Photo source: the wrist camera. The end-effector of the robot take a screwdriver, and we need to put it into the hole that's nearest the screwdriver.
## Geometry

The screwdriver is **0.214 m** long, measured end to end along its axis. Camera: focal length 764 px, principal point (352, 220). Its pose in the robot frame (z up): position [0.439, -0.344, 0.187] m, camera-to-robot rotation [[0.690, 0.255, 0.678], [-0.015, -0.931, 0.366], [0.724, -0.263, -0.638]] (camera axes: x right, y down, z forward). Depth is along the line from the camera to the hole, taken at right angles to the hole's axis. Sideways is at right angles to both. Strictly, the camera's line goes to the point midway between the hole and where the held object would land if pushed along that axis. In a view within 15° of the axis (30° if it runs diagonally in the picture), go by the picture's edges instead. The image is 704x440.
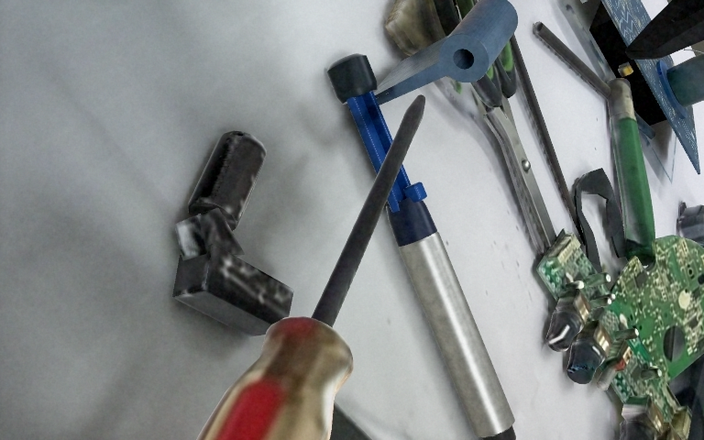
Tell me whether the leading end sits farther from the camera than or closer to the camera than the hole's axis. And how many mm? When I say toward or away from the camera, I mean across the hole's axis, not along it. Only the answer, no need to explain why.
11 mm farther
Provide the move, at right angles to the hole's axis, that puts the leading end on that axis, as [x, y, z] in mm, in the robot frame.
[-1.1, 0.9, 11.8]
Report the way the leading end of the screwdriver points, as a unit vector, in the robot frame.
[0.56, 0.82, -0.11]
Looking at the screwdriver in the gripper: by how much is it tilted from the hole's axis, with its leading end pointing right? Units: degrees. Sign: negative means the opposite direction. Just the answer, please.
-6.7
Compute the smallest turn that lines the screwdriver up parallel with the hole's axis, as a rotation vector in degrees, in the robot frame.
[5, -4, -5]
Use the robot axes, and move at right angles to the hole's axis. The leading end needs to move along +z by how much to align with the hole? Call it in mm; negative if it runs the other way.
+12
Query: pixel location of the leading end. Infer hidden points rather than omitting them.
(421, 98)
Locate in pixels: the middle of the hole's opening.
(463, 59)
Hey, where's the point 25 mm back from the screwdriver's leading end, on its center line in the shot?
(404, 132)
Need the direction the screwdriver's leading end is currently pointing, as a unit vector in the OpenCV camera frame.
[0.30, -0.59, 0.75]
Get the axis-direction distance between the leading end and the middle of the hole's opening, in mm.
21
